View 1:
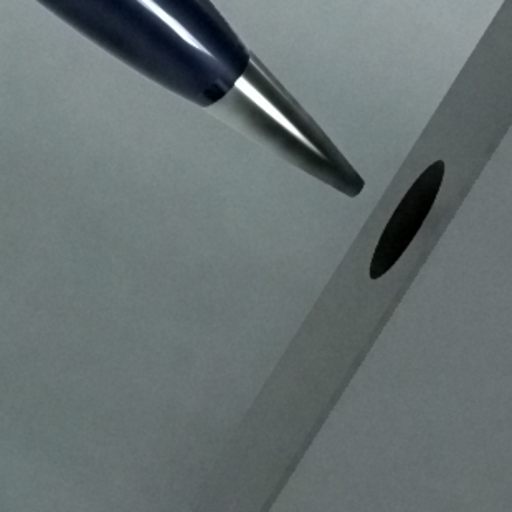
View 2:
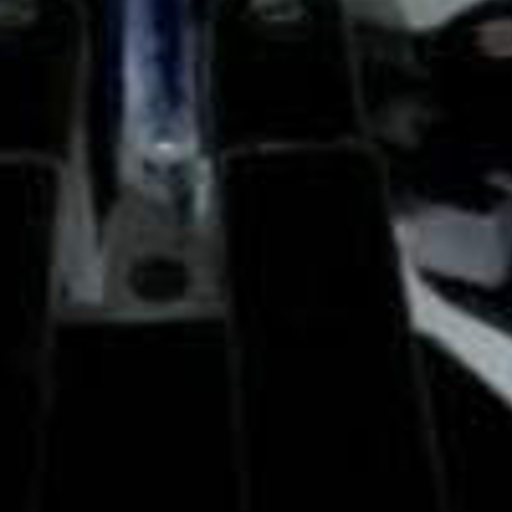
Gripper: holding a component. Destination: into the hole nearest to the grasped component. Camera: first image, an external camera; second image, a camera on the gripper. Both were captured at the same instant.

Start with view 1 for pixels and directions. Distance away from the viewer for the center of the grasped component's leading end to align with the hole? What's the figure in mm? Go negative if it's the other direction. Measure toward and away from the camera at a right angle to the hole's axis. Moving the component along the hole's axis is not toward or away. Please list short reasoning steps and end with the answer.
View 1: leading end at (356, 188), hole at (406, 219)
View 2: leading end at (180, 246), hole at (159, 279)
Let g be the gap along the axis, d the offset away from view 1's camera, and s the offset downward in view 1
s ≈ 0.0 mm
In view 1 it looks 4.9 mm out along the axis: 0.98 g + 0.22 d = 4.9
In view 2 it looks 3.8 mm across the axis (right is positive): 0.61 d - 0.79 s = 3.8
Solving: g = 3.6 mm, d = 6.2 mm
Final answer: -6.2

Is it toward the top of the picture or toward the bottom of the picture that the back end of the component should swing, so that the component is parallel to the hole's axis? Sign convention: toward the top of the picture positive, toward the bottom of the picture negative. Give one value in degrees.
-8

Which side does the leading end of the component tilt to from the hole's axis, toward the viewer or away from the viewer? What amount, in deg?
15° away
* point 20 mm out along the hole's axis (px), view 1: (201, 94)
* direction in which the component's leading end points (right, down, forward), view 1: [0.71, 0.61, 0.35]
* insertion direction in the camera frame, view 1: [0.85, 0.52, 0.12]
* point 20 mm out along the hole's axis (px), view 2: (160, 209)
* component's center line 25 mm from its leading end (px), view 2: (176, 190)
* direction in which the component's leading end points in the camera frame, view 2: [0.03, 0.38, 0.92]
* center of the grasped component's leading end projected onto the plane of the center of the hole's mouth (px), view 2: (180, 258)
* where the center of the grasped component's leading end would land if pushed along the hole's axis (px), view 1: (393, 210)
